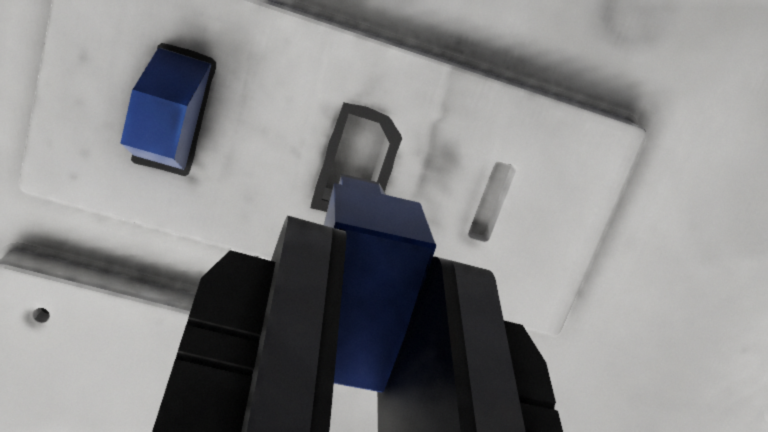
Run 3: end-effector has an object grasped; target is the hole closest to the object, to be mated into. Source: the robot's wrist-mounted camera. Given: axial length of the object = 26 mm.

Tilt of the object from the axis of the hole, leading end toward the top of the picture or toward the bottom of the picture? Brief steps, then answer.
Leading end at (356,233)
20 mm back along its center line: (362,292)
If it were straight, that would be at (362,287)
The difference has a component of 5.9 px toward the bottom of the picture
At about 7.29 px/mm, that's 5.9 / 7.29 = 0.8 mm
Its back end leans asin(0.8 / 20) = 2° that way, so its leading end points toward the top of the picture
=> Up
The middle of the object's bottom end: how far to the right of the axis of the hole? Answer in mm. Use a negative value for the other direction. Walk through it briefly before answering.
Leading end at (356,233), hole at (358,164)
Gap along the axis ≈ 35.3 mm
Pushed straight in, it lands at (349,174)
Its miss has a component of 9.0 px to the left
Scale that way ≈ 5.01 px/mm
Offset = 9.0 / 5.01 = 1.8 mm
=> -1.8
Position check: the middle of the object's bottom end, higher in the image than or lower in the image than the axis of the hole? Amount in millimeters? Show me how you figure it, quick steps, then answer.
Leading end at (356,233), hole at (358,164)
Gap along the axis ≈ 35.3 mm
Pushed straight in, it lands at (349,174)
Its miss has a component of 9.7 px toward the bottom of the picture
Scale that way ≈ 4.86 px/mm
Offset = 9.7 / 4.86 = 2.0 mm
=> 2.0 mm lower
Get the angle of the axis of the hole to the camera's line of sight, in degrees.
14
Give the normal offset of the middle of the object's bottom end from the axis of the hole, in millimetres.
2.7
